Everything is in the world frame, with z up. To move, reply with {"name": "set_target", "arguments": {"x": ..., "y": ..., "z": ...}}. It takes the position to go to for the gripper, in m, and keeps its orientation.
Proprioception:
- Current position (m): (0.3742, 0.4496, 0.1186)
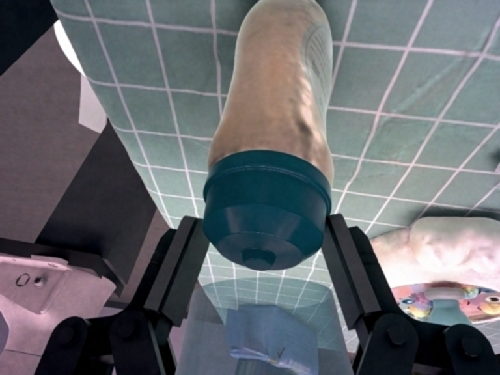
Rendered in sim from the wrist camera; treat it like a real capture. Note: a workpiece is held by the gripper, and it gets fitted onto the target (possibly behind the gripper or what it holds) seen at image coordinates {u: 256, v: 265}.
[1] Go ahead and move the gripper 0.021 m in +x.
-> {"name": "set_target", "arguments": {"x": 0.3952, "y": 0.4496, "z": 0.1186}}
